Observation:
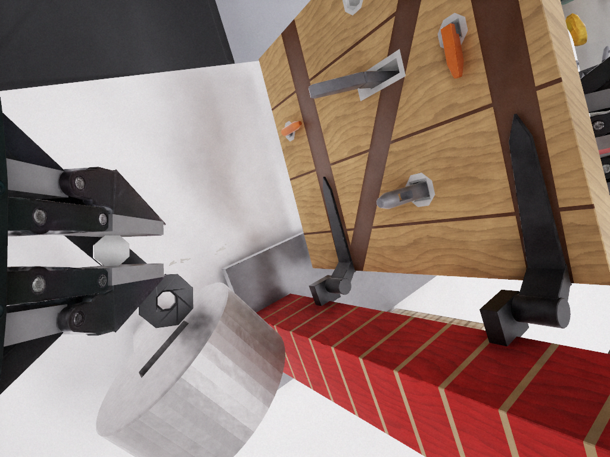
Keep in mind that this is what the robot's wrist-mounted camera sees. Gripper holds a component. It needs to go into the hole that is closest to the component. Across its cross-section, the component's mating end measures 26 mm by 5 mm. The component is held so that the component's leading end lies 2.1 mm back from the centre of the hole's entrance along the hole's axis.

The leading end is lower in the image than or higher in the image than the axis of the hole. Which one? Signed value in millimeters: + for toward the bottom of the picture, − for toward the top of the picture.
-17.4
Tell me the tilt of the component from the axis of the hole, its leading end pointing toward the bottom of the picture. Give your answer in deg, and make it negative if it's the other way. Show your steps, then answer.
Leading end at (184, 316)
50 mm back along its center line: (107, 250)
If it were straight, that would be at (106, 250)
The difference has a component of 0.8 px toward the top of the picture
At about 2.3 px/mm, that's 0.8 / 2.3 = 0.3 mm
Its tail end leans asin(0.3 / 50) = 0° that way
So: 0
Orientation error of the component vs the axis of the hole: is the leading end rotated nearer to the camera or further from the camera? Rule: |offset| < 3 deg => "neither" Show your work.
If it were straight, the component would be seen about 74° from end-on
It's seen about 74° from end-on
Its tail end leans 74 - 74 = 0°
So: neither
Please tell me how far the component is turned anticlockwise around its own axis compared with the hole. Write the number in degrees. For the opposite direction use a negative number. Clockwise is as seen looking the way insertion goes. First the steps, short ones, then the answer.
Across its leading end, its midline runs from (175, 326) to (194, 305)
Matched to the hole, that would run from (175, 326) to (194, 305)
So it's rolled about 0°
So: 0
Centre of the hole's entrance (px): (164, 347)
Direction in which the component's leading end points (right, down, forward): [0.62, 0.71, 0.33]
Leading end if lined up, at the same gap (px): (160, 344)
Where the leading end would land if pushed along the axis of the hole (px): (187, 318)
